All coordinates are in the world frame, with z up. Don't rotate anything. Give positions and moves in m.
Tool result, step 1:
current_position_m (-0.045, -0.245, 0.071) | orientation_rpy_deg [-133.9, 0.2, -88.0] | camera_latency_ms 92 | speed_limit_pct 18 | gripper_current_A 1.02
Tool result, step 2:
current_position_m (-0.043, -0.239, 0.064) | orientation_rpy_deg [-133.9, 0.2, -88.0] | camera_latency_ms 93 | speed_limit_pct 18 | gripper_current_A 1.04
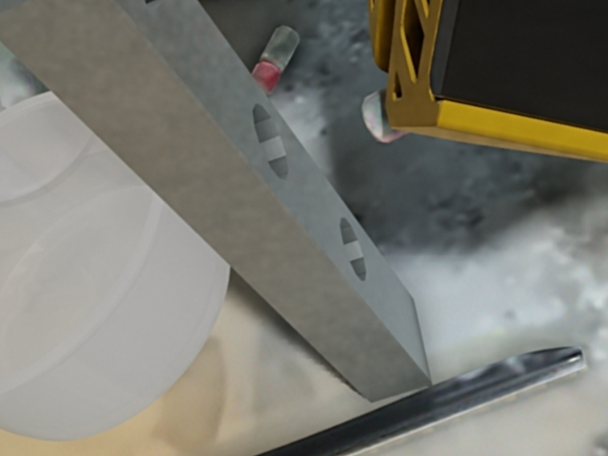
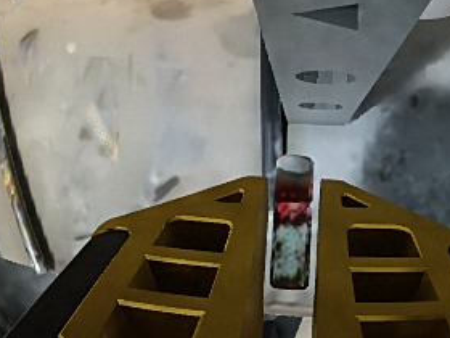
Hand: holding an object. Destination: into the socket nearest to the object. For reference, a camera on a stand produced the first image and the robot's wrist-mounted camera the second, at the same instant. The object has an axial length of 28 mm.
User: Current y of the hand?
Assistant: -0.239

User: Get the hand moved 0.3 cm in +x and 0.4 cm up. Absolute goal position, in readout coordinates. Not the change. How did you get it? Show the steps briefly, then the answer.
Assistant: Now at (-0.043, -0.239, 0.064)
Move by (0.003, 0.000, 0.004)
x: -0.043 + 0.003 = -0.040
y: -0.239 + 0.000 = -0.239
z: 0.064 + 0.004 = 0.068
=> (-0.040, -0.239, 0.068)
